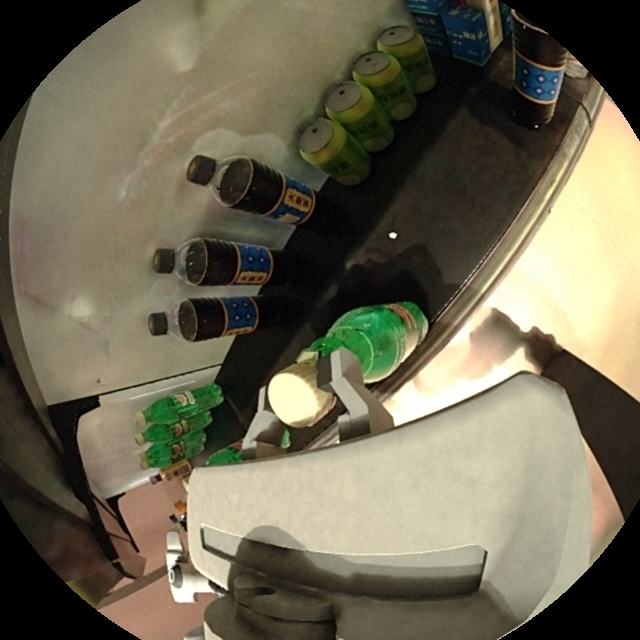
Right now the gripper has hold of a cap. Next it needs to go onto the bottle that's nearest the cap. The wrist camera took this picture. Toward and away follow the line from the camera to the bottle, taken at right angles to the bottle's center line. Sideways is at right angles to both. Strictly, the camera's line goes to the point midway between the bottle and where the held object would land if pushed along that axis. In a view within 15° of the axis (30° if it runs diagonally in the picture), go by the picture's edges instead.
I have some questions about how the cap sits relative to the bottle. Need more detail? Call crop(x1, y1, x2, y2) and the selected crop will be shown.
crop(260, 330, 380, 450)
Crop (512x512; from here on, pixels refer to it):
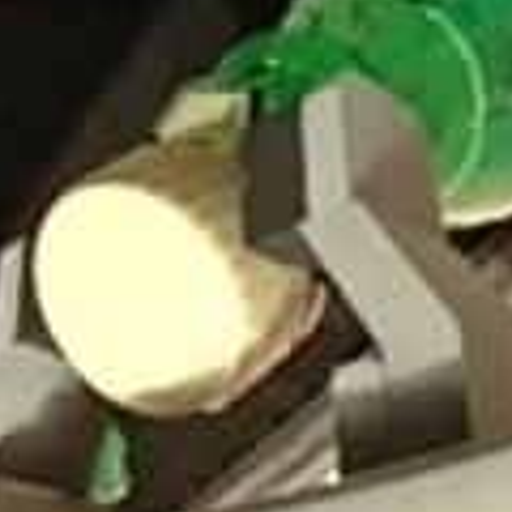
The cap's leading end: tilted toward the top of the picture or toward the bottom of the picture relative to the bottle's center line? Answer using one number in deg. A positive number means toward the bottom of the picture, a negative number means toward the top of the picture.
-3
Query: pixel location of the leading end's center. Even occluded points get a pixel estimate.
x=218, y=248
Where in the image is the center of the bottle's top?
x=226, y=171
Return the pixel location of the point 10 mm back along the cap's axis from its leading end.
x=173, y=277
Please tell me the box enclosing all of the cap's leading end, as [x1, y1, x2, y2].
[120, 131, 328, 357]
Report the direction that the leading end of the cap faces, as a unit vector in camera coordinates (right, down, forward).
[0.50, -0.13, 0.86]
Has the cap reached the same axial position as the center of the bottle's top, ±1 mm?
No
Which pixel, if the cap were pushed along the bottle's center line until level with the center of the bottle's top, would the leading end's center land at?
x=256, y=227
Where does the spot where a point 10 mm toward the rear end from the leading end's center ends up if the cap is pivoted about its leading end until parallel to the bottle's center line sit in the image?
x=169, y=274
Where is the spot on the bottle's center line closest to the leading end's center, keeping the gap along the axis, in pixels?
x=186, y=189
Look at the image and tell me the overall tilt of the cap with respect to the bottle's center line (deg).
3
